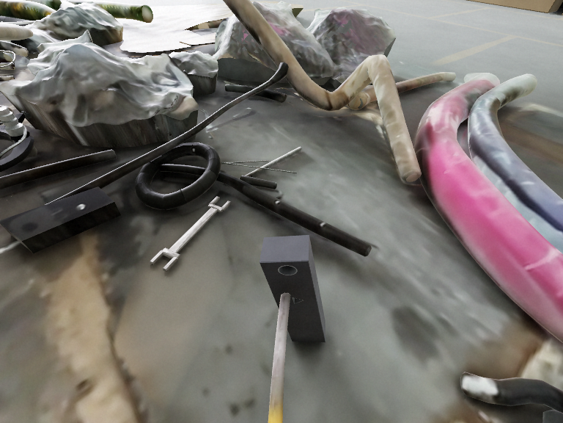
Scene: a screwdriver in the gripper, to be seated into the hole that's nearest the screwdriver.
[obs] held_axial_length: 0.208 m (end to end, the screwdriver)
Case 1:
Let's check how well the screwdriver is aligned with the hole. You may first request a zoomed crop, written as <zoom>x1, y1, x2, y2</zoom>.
<zoom>240, 240, 350, 350</zoom>
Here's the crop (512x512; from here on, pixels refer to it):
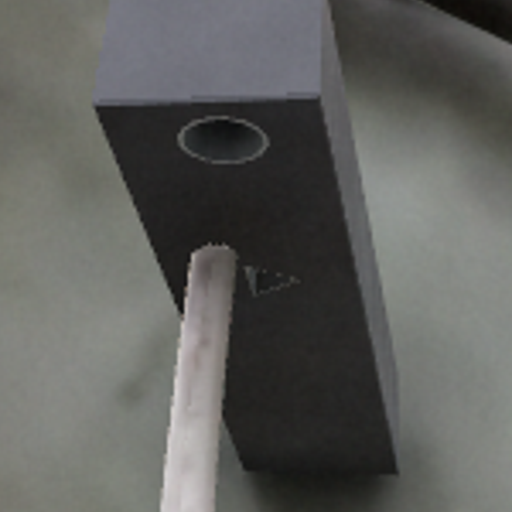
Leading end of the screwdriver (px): (215, 248)
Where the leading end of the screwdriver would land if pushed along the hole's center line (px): (220, 188)

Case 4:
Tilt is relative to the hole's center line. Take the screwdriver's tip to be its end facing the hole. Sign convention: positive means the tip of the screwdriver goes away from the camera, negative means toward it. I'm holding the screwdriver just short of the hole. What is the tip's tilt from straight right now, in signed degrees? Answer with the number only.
-3

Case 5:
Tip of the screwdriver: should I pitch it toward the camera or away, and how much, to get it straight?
Away, 3°

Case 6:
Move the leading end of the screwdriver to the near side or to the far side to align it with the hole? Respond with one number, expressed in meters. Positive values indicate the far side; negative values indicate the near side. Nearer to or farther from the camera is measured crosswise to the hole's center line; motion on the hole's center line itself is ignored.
-0.0096
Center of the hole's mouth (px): (223, 140)
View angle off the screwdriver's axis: 64 degrees
